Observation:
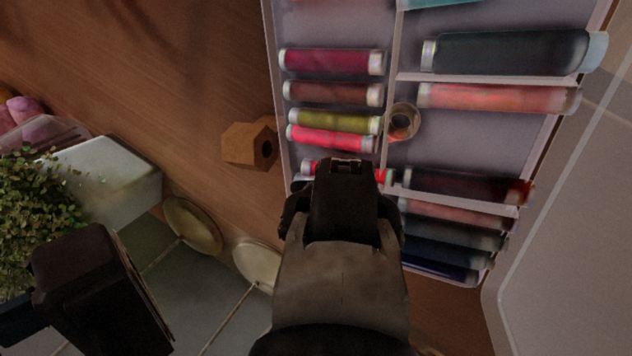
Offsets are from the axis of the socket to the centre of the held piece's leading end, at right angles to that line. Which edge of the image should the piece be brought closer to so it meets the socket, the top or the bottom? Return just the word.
top
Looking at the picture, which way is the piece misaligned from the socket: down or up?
Down
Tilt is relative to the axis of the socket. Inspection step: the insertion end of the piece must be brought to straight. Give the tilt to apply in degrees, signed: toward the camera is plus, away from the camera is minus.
-12°
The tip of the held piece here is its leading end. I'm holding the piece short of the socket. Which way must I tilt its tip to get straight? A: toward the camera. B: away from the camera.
B
